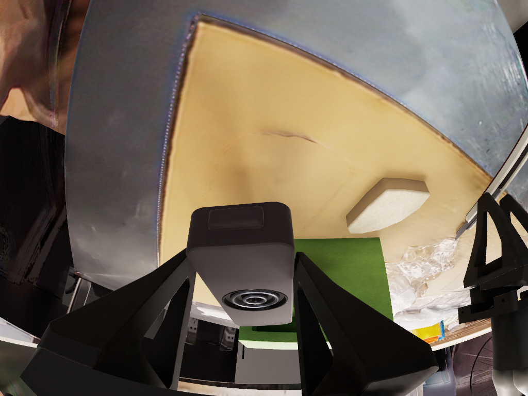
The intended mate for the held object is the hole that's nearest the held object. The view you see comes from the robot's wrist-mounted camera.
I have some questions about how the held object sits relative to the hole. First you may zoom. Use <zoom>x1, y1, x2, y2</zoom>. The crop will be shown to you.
<zoom>170, 200, 360, 390</zoom>
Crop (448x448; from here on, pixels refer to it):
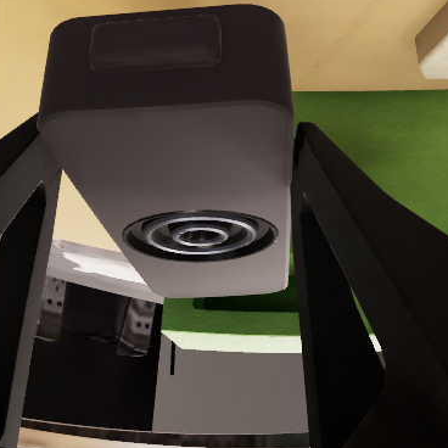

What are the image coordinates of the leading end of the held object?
(221,269)

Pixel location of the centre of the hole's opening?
(260,281)

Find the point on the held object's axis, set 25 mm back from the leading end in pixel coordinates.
(214,248)

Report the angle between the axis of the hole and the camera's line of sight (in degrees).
13

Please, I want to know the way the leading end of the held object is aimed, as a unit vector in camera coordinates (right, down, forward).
[0.09, 0.66, 0.74]

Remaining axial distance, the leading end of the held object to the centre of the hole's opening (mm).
Unclear from nearly end-on: about 0 to 17 mm. A side view would help.

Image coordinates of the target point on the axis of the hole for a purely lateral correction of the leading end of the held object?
(260,279)

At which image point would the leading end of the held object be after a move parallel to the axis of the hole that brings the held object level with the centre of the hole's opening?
(221,272)

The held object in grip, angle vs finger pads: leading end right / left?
Right

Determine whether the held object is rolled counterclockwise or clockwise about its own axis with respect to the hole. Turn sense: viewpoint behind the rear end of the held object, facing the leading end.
Counterclockwise

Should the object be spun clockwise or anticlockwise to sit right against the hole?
clockwise

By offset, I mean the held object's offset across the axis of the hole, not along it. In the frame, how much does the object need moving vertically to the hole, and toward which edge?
3.9 mm, toward the bottom edge

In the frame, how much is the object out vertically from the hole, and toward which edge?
3.9 mm, toward the top edge

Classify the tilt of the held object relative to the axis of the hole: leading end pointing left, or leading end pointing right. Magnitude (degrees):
1° right

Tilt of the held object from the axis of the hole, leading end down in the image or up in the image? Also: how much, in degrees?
1° down

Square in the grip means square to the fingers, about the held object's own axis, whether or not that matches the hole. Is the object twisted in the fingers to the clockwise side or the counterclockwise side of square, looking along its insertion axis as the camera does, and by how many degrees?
the counterclockwise side, 3 degrees

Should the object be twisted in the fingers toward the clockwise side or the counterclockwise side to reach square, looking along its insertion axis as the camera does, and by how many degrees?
the clockwise side, 3 degrees
